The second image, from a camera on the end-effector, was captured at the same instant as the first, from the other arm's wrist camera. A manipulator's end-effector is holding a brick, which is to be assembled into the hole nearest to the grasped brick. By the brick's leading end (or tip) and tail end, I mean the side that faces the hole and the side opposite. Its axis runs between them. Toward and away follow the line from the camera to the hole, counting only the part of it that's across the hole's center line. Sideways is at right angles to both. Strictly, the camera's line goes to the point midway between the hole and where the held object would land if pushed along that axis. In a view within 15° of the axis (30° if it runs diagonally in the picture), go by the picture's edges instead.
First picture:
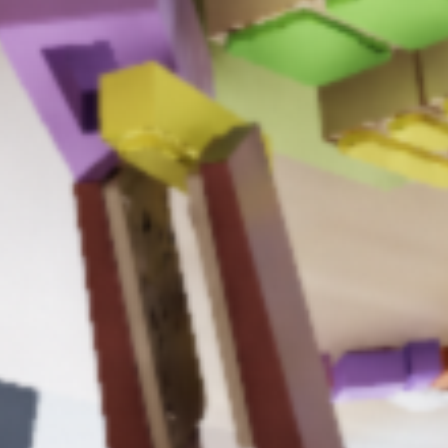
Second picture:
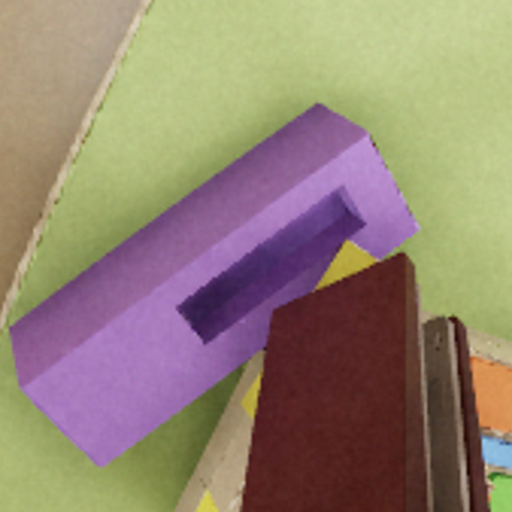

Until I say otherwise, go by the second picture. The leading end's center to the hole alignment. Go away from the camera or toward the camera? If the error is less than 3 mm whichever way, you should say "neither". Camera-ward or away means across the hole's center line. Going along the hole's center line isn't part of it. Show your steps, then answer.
The second picture: leading end at [310, 331], hole at [273, 265]
The first picture: leading end at [188, 108], hole at [94, 90]
Let g be the gap along the axis, d the offset away from the second picture's camera, and s the offset to the right in the second picture
s ≈ -2.5 mm
In the second picture it looks 12.1 mm out along the axis: 0.52 g + 0.85 d + 0.02 s = 12.1
In the first picture it looks 3.1 mm out along the axis: 0.92 g - 0.09 d - 0.37 s = 3.1
Solving: g = 3.6 mm, d = 12.1 mm
Answer: toward
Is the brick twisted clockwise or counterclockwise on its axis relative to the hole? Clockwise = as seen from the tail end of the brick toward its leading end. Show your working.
Across its leading end, its midline runs from [258, 411] to [363, 250]
Matched to the hole, that would run from [234, 393] to [384, 271]
So it's rolled about 22° counterclockwise
Answer: counterclockwise
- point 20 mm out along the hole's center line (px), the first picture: [97, 225]
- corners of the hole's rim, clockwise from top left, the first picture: [38, 47], [108, 41], [145, 128], [82, 134]
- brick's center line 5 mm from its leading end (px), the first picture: [189, 141]
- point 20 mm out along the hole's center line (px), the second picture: [323, 321]
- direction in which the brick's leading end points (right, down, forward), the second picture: [-0.51, -0.28, 0.81]
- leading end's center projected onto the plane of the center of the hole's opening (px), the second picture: [302, 322]
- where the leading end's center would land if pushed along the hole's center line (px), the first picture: [187, 84]
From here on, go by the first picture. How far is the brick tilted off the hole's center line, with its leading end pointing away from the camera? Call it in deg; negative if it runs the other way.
3
